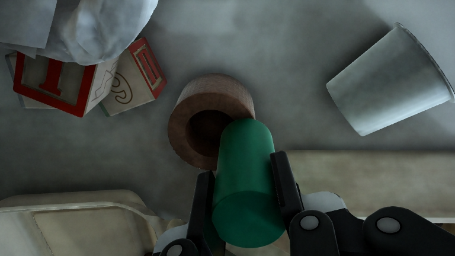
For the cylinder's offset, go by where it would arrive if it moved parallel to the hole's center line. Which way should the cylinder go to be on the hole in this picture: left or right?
left
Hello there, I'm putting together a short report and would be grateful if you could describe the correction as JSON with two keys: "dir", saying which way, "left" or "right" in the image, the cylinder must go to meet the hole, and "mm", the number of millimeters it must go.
{"dir": "left", "mm": 18.9}
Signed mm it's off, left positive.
-18.9 mm
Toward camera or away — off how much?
3.2 mm away from the camera.
